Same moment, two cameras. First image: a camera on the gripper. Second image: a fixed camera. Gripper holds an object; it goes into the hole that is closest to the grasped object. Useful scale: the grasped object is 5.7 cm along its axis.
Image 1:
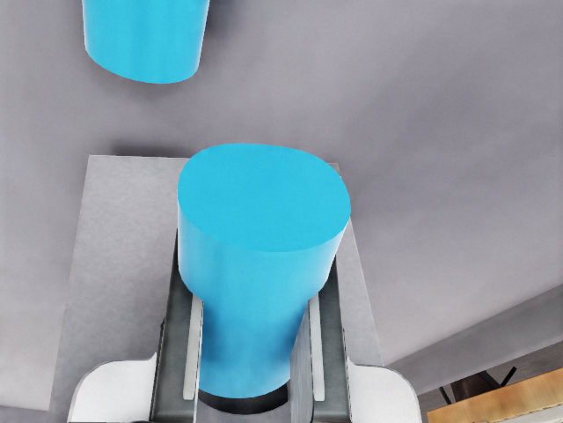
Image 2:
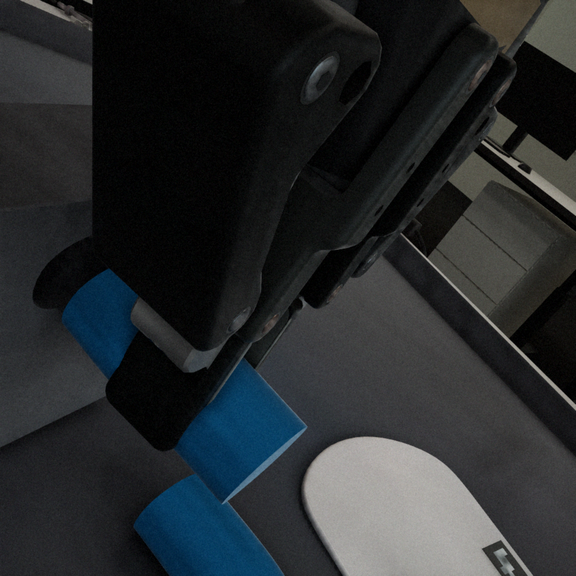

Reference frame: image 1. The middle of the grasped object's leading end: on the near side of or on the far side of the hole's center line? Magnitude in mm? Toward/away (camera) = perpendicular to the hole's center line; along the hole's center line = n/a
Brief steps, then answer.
Image 1: leading end at (238, 349), hole at (246, 364)
Image 2: leading end at (114, 292), hole at (87, 269)
Let g be the gap along the axis, d the offset away from image 1's camera, and s the offset to the right in image 1
s ≈ -3.0 mm
In image 1 it looks 2.9 mm out along the axis: 0.34 g + 0.94 d + 0.03 s = 2.9
In image 2 it looks 8.4 mm out along the axis: 0.88 g + 0.17 d - 0.45 s = 8.4
Solving: g = 8.0 mm, d = 0.3 mm
Final answer: Far side, 0.3 mm
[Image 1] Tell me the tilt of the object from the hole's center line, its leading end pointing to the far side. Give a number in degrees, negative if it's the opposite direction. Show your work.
Leading end at (238, 349)
50 mm back along its center line: (268, 222)
If it were straight, that would be at (269, 241)
The difference has a component of 18.6 px to the far side
At about 4.84 px/mm, that's 18.6 / 4.84 = 3.8 mm
Its back end leans asin(3.8 / 50) = 4° that way, so its leading end points to the near side
Final answer: -4
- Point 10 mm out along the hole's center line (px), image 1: (250, 351)
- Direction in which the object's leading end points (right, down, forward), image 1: [-0.17, 0.65, 0.74]
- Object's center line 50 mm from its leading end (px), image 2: (244, 442)
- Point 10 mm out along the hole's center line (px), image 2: (113, 295)
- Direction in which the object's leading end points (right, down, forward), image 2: [-0.67, -0.71, 0.22]
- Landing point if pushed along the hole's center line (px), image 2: (93, 271)
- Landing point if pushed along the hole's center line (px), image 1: (235, 360)
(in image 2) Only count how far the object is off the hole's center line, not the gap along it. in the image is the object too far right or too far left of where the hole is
too far right
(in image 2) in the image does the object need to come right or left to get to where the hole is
left
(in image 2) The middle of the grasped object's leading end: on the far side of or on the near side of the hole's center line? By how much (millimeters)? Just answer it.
Far side, 2.9 mm
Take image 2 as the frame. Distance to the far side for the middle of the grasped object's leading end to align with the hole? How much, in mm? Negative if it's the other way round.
-2.9
